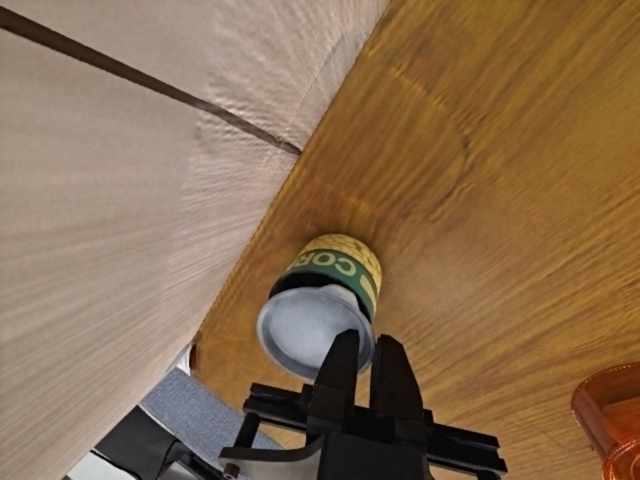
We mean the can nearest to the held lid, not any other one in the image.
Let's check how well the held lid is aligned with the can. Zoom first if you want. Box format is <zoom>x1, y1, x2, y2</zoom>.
<zoom>240, 220, 410, 390</zoom>
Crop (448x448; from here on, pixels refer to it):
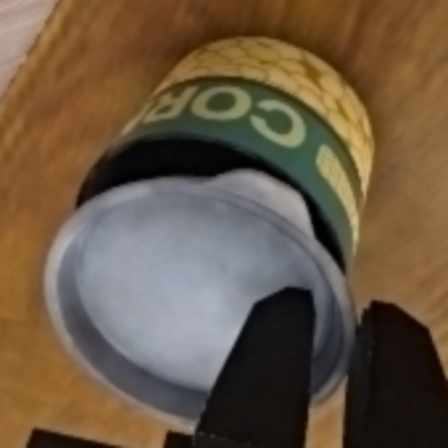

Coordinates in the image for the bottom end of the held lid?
(202, 289)

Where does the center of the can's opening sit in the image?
(203, 257)

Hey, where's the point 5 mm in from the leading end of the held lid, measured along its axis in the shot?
(197, 306)

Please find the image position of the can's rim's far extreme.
(164, 341)

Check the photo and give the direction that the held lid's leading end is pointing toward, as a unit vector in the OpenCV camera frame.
[0.20, -0.39, 0.90]

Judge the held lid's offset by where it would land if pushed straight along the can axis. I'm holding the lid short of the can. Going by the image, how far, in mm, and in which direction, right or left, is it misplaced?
2.7 mm, right

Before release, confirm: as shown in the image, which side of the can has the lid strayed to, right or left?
Right

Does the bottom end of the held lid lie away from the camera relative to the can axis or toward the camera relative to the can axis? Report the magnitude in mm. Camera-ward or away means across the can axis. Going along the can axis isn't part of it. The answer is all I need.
2.3 mm away

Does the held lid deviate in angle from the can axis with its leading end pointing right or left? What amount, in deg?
5.3° left

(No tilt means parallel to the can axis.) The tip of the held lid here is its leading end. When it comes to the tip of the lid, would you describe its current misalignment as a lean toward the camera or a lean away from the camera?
Away
